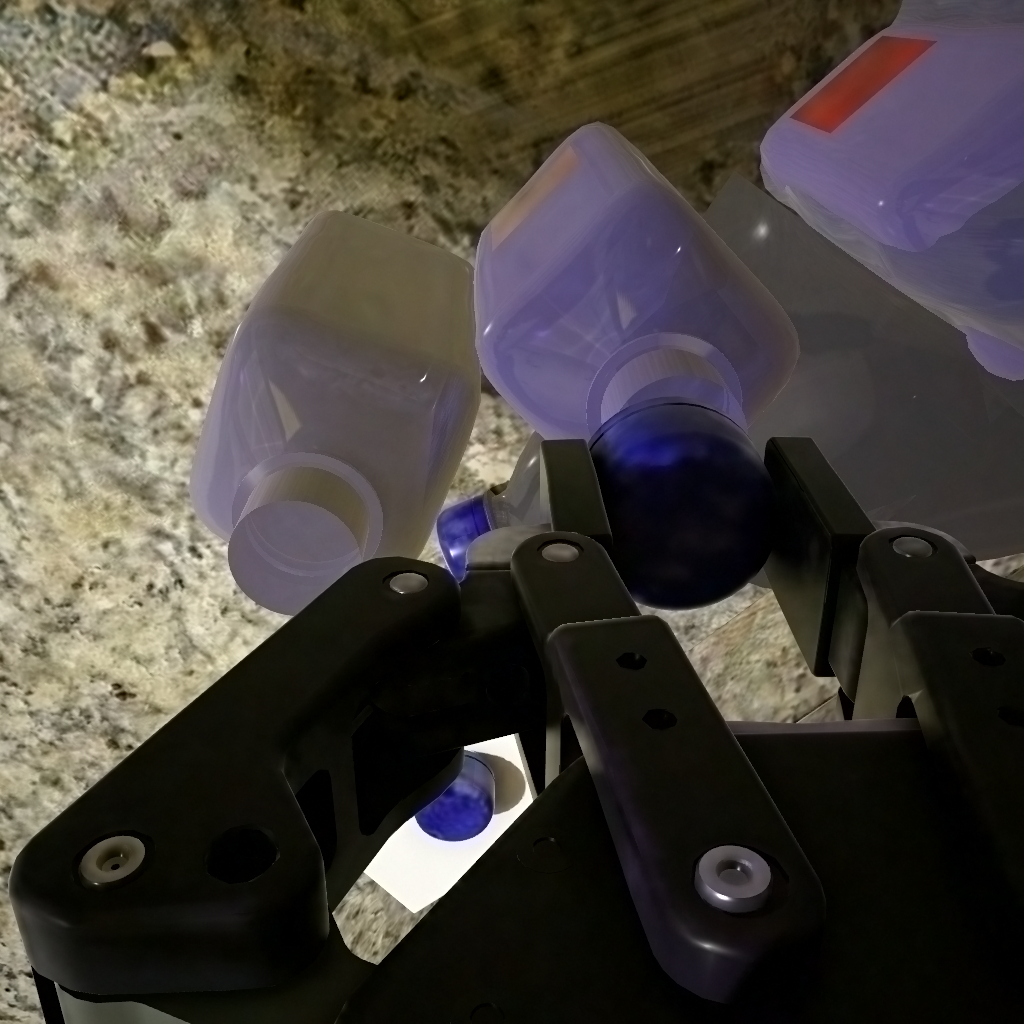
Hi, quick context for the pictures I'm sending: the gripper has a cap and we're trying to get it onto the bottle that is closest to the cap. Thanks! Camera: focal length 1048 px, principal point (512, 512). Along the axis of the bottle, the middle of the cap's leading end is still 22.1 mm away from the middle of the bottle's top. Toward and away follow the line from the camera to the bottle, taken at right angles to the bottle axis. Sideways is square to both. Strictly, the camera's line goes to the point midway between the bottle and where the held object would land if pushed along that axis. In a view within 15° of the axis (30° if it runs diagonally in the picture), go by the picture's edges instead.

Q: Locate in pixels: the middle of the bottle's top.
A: (678, 441)
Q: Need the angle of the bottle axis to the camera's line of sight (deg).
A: 25
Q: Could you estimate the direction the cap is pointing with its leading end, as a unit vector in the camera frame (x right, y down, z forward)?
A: [-0.02, -0.43, 0.90]
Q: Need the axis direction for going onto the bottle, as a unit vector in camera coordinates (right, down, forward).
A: [-0.03, -0.45, 0.89]
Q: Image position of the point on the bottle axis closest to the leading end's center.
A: (701, 492)
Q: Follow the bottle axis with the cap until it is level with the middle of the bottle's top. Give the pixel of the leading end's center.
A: (646, 432)
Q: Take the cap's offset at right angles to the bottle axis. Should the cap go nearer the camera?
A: No
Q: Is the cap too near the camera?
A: Yes
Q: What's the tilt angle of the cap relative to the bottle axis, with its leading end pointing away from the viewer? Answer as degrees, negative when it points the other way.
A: 1
